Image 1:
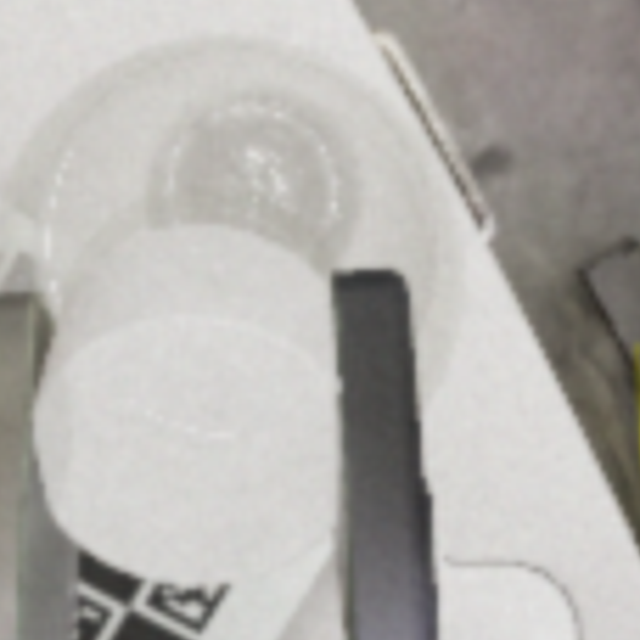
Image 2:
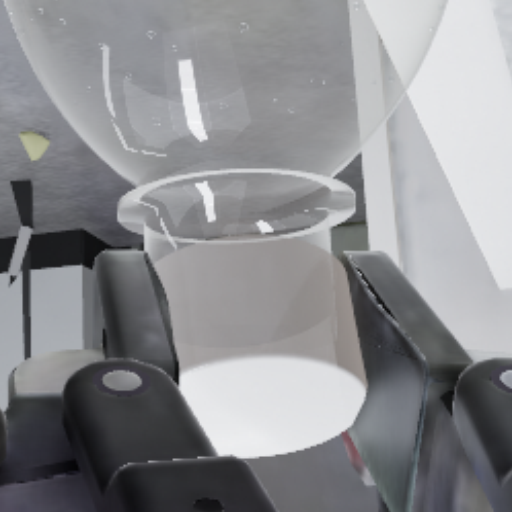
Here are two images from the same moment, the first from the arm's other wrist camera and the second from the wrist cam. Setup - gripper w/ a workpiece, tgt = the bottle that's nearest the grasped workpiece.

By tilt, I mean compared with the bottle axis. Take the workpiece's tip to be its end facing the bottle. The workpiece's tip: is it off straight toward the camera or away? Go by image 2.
Away, by 19°.
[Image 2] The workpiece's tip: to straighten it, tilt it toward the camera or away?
Toward, by 19°.
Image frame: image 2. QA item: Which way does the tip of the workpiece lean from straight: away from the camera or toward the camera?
The tip leans 19° away from the camera.
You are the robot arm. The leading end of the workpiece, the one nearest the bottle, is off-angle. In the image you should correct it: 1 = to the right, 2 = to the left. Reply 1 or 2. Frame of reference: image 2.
1
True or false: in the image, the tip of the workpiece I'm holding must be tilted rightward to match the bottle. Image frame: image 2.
True
